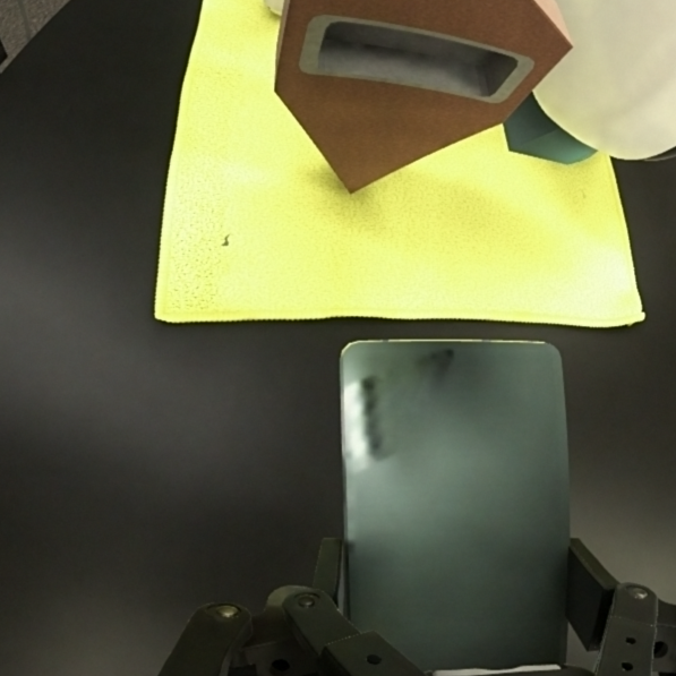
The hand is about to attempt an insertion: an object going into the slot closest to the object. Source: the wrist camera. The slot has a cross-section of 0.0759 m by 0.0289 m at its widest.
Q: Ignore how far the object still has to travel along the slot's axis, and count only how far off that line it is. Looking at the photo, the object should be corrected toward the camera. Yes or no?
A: Yes
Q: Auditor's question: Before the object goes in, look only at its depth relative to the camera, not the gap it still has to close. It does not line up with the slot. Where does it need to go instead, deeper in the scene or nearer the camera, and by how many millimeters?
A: Nearer the camera, 12.7 mm
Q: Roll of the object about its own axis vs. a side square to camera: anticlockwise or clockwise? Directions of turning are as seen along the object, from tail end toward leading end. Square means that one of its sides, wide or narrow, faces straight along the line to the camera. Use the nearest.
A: Clockwise
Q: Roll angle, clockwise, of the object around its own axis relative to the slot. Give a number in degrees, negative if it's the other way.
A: -14
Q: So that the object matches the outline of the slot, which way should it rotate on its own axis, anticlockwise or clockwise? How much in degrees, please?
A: Clockwise, 14°
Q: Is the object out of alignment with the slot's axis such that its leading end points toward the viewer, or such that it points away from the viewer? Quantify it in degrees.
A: Away, 4°
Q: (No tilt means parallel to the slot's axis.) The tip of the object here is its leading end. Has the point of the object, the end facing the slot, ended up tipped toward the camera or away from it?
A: Away from it
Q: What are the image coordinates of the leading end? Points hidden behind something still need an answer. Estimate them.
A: (449,347)
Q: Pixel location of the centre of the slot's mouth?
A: (418,59)
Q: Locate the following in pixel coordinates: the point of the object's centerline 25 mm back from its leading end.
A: (453,421)
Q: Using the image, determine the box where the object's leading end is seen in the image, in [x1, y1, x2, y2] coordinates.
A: [346, 338, 556, 357]
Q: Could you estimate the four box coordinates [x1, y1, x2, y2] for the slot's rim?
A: [314, 19, 522, 99]
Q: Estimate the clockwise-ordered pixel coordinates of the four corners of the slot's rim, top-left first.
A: (328,19), (522,59), (490,99), (314,70)
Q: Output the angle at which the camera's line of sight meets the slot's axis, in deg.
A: 46°
